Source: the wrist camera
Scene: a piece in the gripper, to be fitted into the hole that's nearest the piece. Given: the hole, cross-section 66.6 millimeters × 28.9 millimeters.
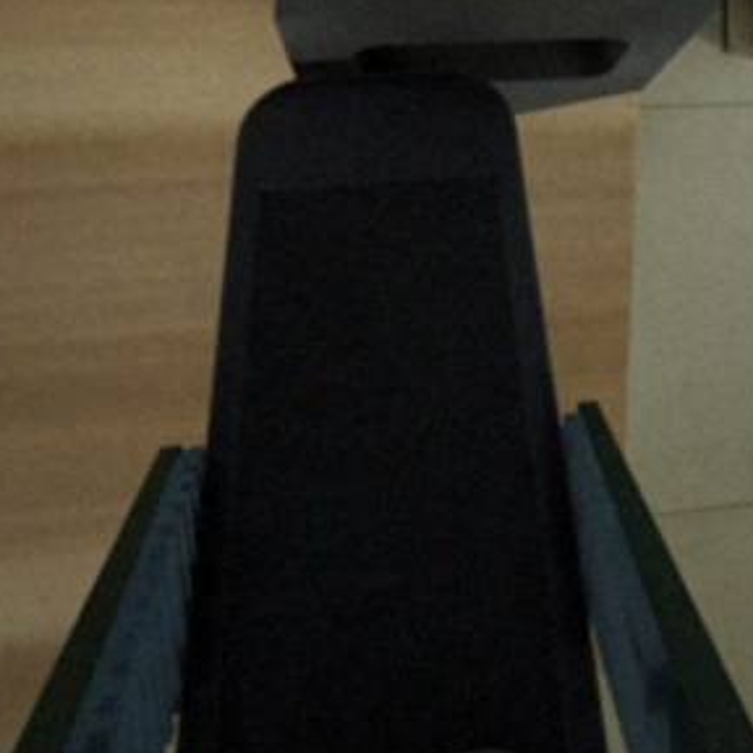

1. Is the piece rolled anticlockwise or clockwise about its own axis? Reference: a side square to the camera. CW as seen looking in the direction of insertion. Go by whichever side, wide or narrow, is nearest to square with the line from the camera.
anticlockwise

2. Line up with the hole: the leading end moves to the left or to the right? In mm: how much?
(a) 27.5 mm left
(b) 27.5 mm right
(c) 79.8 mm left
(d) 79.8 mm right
b

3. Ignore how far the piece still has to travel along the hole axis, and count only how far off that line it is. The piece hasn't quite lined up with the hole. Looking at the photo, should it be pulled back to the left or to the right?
It should be pulled back to the right.

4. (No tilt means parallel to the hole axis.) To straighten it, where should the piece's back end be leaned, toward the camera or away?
It should be leaned away from the camera.

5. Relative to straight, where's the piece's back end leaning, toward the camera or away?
It's leaning toward the camera.
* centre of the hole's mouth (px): (491, 63)
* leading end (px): (379, 90)
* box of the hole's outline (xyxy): [351, 36, 638, 87]
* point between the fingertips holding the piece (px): (389, 486)
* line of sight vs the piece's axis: 58°
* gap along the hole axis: 5.3 mm
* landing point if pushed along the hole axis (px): (378, 69)
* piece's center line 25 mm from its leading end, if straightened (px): (382, 194)
